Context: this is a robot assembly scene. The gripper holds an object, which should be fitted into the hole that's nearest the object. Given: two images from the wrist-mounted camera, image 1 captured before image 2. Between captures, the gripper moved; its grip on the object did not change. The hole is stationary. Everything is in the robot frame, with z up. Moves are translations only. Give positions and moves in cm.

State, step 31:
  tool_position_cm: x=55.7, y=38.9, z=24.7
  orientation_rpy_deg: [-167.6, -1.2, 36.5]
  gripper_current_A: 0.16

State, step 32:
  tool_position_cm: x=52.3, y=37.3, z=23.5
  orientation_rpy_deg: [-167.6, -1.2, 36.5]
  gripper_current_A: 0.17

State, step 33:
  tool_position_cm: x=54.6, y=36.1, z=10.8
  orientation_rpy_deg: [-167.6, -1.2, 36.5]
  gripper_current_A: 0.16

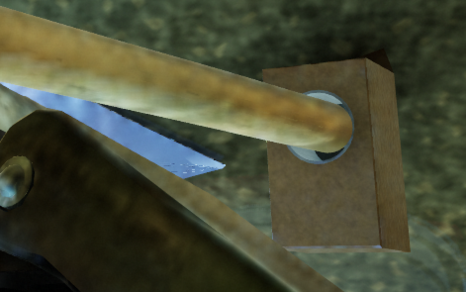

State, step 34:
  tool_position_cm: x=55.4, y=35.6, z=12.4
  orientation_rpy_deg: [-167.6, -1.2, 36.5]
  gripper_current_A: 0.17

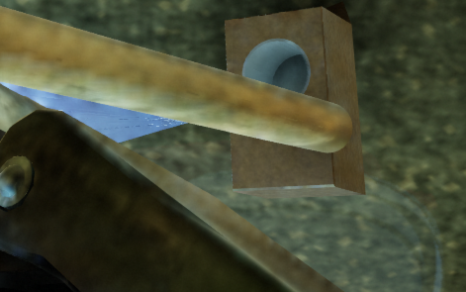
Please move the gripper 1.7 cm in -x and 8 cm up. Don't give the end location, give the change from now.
x=-1.7, y=0.0, z=8.0
